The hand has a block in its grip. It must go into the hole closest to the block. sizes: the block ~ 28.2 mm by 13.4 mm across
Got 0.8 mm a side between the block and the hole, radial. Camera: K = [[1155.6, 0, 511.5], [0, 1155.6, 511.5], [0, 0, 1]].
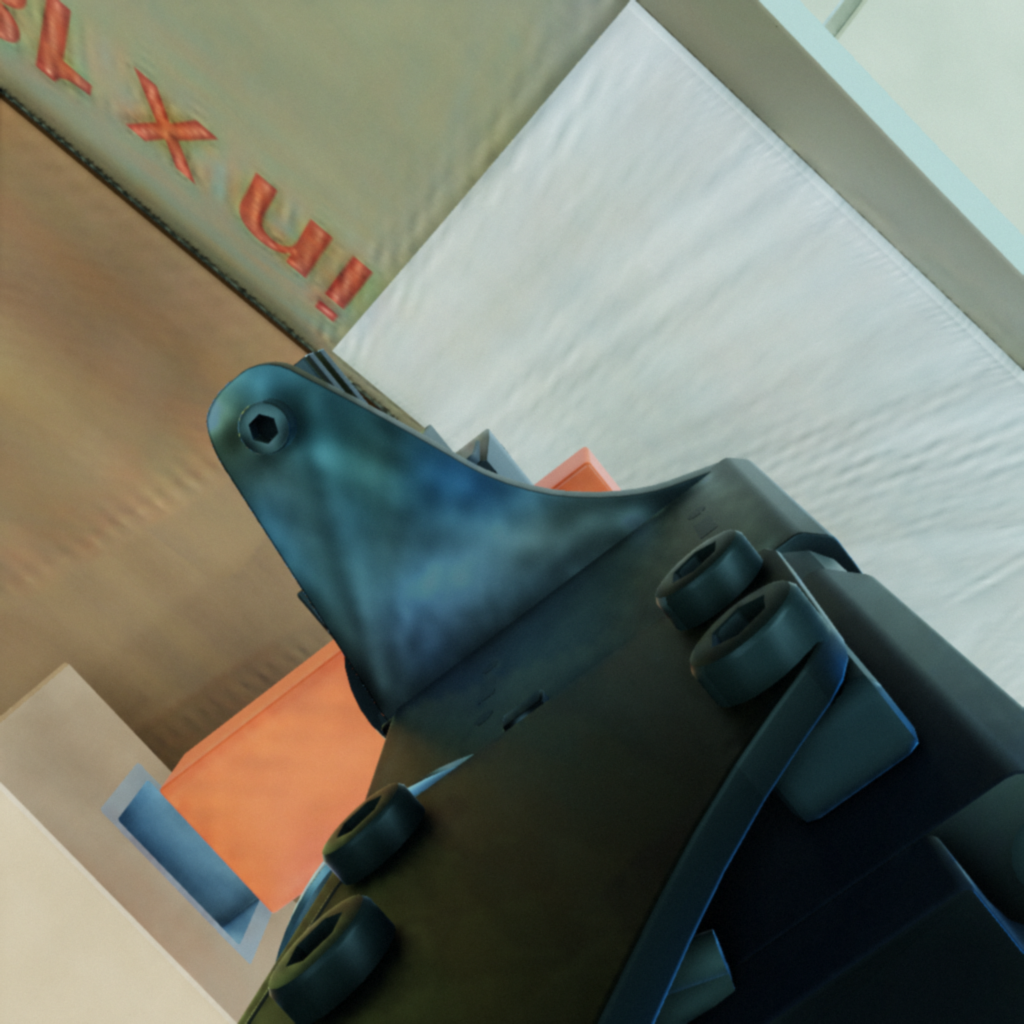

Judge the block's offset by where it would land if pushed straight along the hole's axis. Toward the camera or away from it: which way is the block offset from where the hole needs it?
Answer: Toward

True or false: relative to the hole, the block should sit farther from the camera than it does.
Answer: True
